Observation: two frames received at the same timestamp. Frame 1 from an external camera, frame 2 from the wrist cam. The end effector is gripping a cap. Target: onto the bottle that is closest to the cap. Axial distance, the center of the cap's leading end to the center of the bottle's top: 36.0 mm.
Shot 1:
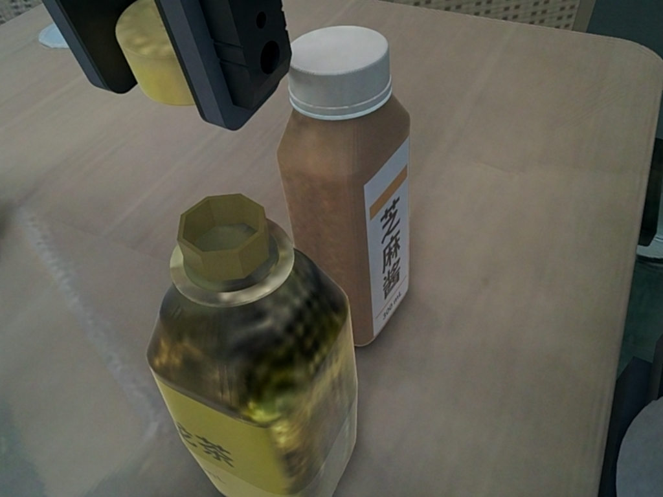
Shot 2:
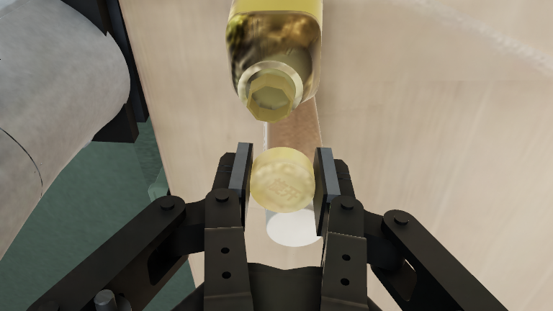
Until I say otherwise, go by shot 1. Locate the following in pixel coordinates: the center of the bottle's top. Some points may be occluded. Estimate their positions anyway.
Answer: x=221, y=222
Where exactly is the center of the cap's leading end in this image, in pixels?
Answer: x=200, y=70
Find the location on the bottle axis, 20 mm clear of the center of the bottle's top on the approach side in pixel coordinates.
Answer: x=205, y=164
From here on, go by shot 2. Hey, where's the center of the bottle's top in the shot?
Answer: x=269, y=104
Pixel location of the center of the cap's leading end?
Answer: x=282, y=171
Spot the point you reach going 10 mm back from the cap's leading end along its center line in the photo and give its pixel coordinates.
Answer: x=281, y=184
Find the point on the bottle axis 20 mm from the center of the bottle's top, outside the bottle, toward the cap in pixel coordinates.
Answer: x=267, y=127
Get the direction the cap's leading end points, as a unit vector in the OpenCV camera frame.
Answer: [0.04, -0.56, 0.83]
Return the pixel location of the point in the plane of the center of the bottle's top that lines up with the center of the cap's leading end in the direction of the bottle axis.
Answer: x=284, y=126
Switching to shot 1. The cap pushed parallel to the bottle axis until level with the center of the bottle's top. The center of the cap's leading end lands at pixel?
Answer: x=228, y=183
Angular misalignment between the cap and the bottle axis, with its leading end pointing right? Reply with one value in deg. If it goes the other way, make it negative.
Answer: +5
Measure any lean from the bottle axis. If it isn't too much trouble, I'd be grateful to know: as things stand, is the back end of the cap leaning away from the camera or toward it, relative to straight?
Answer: Toward
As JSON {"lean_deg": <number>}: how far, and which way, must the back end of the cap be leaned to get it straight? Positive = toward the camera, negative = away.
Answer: {"lean_deg": -4}
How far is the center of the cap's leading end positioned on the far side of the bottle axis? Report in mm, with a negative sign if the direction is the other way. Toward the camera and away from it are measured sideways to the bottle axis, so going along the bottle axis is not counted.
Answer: +15.5
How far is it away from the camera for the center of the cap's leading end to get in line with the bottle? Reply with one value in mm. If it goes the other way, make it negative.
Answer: -15.5
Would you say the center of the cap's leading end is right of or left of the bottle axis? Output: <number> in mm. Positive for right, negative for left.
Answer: +4.6
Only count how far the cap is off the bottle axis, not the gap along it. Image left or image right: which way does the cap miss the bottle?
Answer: Image right
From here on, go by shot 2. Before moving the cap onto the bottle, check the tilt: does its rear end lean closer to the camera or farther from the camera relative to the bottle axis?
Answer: closer
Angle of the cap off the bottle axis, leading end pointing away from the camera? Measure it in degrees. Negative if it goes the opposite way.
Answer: +6
